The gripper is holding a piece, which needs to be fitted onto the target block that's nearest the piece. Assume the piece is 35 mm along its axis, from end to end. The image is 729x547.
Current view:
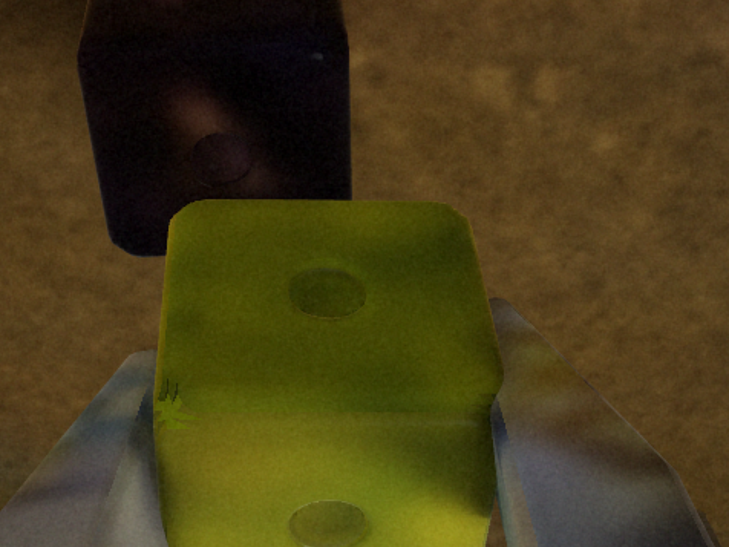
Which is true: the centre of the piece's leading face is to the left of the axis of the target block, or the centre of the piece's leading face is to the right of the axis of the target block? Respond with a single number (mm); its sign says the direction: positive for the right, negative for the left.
11.5
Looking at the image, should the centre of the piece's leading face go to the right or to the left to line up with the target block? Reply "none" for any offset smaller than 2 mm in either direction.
left
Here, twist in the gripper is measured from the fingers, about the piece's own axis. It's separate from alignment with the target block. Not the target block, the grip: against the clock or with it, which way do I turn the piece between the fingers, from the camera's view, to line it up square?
against
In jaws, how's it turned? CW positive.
+12°
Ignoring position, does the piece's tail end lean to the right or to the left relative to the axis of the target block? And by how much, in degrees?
left, 1°
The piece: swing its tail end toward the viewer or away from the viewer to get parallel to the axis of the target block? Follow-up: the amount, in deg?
0°
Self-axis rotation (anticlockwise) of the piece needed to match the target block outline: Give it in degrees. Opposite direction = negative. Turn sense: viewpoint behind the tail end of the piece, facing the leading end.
4
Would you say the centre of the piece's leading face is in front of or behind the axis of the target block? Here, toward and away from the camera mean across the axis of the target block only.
behind
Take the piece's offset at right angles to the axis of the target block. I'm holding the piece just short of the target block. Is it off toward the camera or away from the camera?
It's off away from the camera.
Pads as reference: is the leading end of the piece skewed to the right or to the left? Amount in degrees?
0°
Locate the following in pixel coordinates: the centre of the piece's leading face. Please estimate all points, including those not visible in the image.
(314, 301)
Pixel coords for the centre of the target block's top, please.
(222, 160)
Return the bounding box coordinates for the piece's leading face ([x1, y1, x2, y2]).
[173, 191, 465, 396]
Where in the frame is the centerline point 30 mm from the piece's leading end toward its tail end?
(325, 487)
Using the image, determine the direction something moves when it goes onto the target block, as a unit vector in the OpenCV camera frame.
[-0.04, -0.63, 0.77]
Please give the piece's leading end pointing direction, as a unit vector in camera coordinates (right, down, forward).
[-0.03, -0.64, 0.77]
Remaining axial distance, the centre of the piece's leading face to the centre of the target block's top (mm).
20.3 mm
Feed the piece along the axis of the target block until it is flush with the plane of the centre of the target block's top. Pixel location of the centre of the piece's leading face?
(307, 205)
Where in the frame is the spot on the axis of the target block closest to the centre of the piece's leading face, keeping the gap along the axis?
(220, 254)
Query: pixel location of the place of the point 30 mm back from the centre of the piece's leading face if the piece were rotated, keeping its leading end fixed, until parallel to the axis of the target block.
(329, 486)
